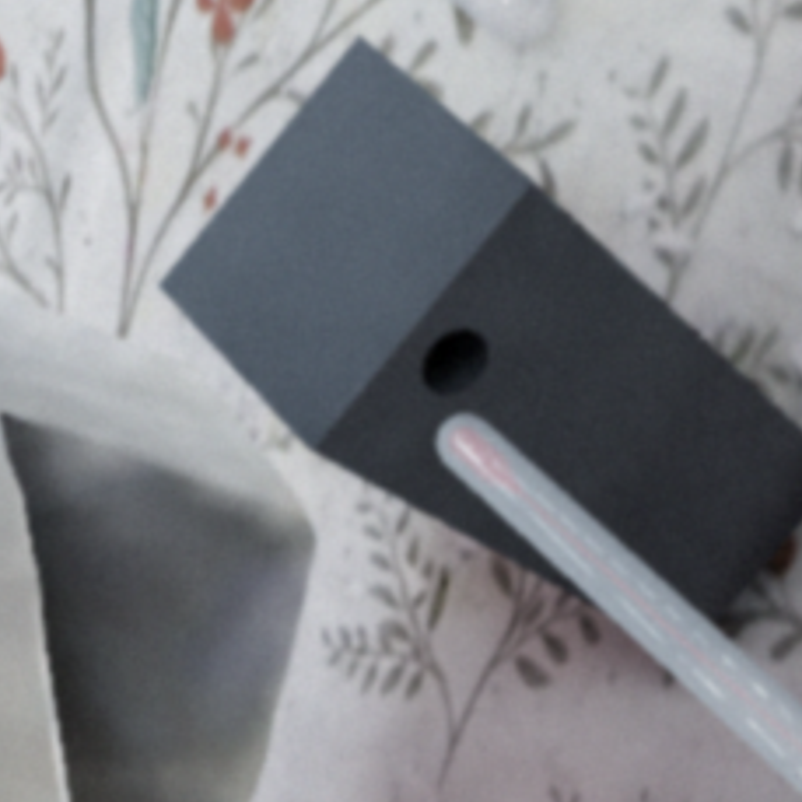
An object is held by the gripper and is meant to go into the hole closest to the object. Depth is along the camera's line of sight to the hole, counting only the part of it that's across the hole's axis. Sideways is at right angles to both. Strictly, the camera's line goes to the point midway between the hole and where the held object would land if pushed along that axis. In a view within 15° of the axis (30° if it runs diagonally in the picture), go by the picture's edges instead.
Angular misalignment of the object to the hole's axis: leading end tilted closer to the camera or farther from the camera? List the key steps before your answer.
Leading end at (449, 428)
30 mm back along its center line: (659, 619)
If it were straight, that would be at (641, 619)
The difference has a component of 13.8 px farther from the camera
At about 6.83 px/mm, that's 13.8 / 6.83 = 2.0 mm
Its rear end leans asin(2.0 / 30) = 4° that way, so its leading end points closer to the camera
Answer: closer
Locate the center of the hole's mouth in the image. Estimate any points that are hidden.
(455, 362)
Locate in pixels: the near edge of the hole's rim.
(435, 342)
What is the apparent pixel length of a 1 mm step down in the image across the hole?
10.9
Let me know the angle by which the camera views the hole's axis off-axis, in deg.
45
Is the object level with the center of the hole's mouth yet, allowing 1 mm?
no
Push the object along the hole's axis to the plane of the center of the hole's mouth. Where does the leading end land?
(429, 408)
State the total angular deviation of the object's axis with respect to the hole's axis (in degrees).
4
